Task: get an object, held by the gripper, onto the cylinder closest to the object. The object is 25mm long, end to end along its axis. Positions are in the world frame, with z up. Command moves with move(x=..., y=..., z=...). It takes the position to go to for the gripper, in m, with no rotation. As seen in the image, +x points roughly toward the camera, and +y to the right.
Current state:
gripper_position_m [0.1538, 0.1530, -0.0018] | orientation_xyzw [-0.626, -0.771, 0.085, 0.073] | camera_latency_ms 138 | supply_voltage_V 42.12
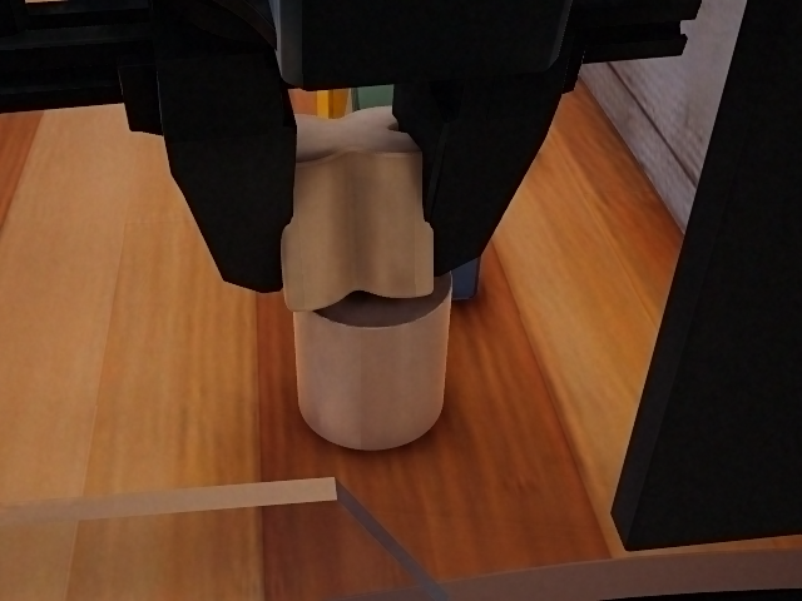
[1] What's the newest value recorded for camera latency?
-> 138 ms
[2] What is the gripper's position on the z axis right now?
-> -0.0018 m
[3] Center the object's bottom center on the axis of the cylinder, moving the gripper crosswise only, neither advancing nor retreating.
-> move(x=0.1496, y=0.1569, z=-0.0018)
